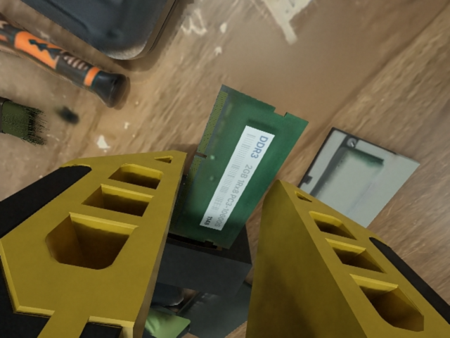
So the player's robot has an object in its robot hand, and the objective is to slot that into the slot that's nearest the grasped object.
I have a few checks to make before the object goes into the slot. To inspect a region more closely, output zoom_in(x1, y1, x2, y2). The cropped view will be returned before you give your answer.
zoom_in(50, 50, 320, 320)
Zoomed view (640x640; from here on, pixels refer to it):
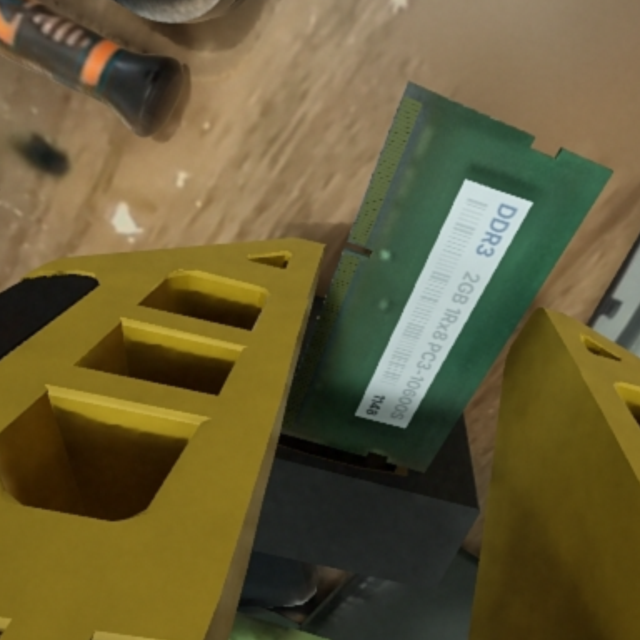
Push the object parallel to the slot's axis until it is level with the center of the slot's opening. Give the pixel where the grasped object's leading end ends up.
[337, 483]
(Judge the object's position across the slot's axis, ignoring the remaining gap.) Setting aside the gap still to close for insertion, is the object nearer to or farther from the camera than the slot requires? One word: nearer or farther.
nearer
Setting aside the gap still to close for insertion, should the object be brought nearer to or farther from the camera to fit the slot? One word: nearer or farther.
farther
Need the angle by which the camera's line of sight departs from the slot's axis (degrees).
48 deg
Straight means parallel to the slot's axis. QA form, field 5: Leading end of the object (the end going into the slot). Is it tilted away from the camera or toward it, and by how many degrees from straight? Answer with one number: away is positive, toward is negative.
7°
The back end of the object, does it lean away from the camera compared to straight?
No
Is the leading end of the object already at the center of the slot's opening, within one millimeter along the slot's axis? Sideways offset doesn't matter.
no
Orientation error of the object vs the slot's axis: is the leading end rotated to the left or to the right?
left
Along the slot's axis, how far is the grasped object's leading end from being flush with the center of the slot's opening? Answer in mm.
9.0 mm
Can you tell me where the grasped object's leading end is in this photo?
[351, 450]
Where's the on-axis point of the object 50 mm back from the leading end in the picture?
[457, 240]
